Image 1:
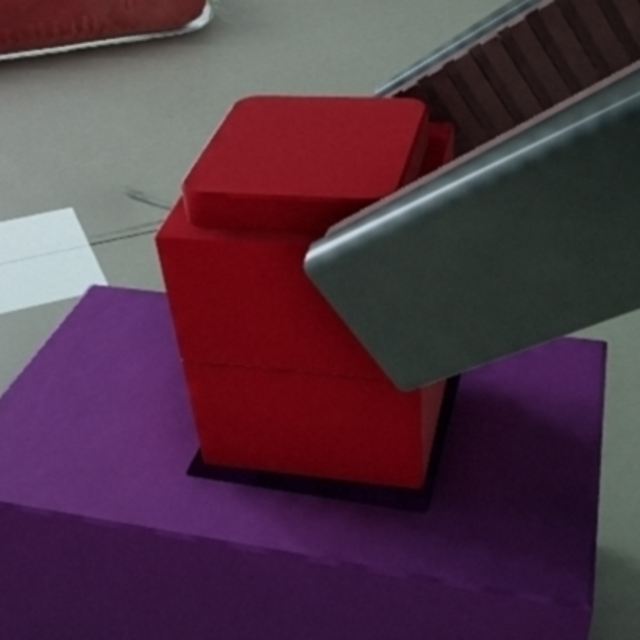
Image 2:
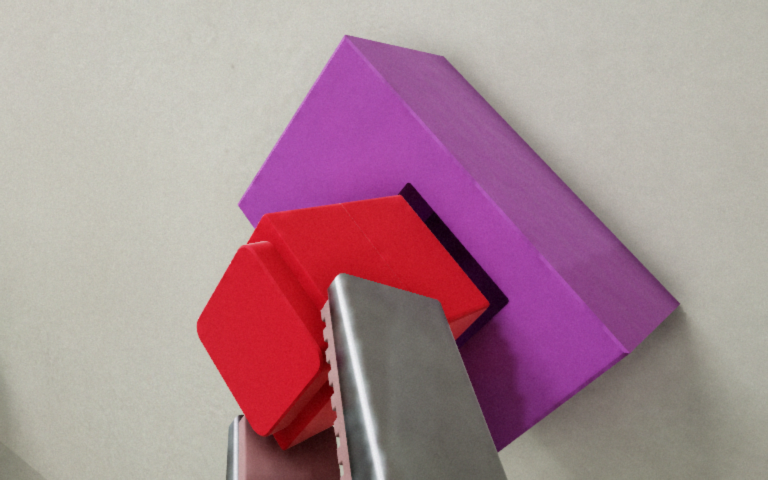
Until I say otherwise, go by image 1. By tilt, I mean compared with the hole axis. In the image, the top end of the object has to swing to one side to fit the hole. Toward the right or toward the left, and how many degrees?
Toward the right, 2.9°
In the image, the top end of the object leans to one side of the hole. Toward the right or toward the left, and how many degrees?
Toward the left, 2.9°
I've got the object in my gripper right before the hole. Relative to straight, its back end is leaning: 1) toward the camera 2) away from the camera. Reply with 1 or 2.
1
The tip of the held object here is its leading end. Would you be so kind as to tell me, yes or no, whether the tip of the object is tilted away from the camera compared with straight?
Yes
